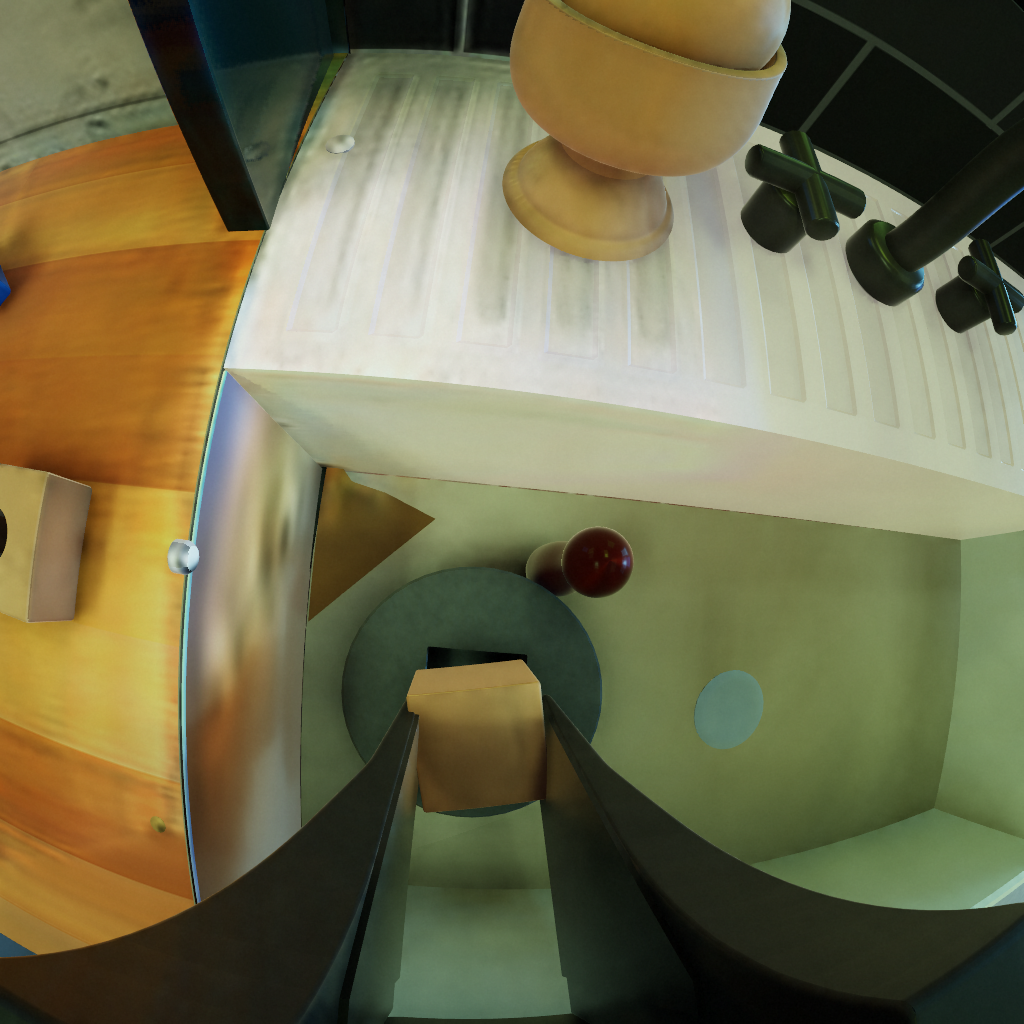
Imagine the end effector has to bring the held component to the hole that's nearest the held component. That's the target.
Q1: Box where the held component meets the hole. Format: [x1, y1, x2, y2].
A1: [370, 600, 560, 790]
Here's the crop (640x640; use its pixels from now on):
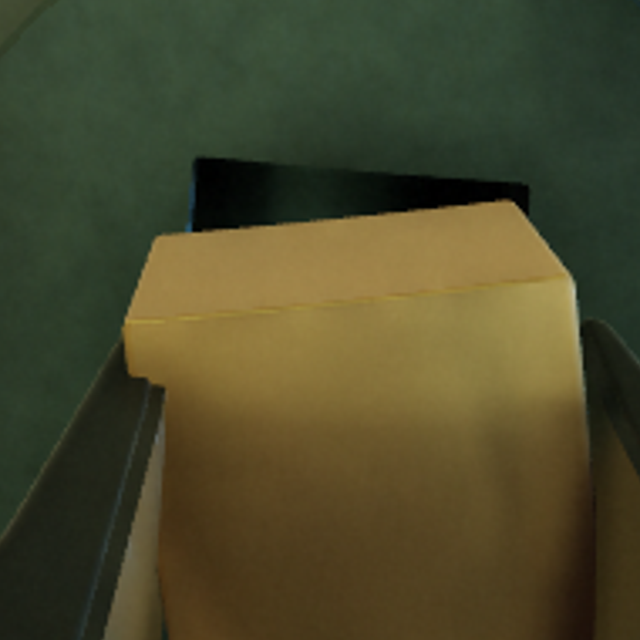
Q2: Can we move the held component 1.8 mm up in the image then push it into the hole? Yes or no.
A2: No. Swing the held component's tail end 2° up in the image, pivoting on its leading end. Twist it 11° clockwise, as seen from its tail end. Then make that move, and guide it straight in.
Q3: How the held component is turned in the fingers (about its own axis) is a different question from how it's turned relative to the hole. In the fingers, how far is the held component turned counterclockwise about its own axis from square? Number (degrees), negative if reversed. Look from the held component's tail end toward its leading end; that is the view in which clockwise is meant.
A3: 9
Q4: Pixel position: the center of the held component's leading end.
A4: [354, 388]
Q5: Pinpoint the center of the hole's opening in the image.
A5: [349, 333]
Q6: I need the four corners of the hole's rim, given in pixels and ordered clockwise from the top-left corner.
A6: [192, 155], [531, 183], [501, 498], [168, 475]
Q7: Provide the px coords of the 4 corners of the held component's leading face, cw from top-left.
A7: [152, 234], [515, 197], [548, 526], [197, 565]
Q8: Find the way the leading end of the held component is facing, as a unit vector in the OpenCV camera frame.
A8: [-0.11, 0.11, 0.99]
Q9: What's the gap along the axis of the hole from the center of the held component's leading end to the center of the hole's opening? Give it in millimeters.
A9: Unclear from nearly end-on: probably 0 to 16 mm. A look from the side would settle it.
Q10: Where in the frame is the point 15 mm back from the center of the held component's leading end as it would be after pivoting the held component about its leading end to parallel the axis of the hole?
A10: [365, 436]
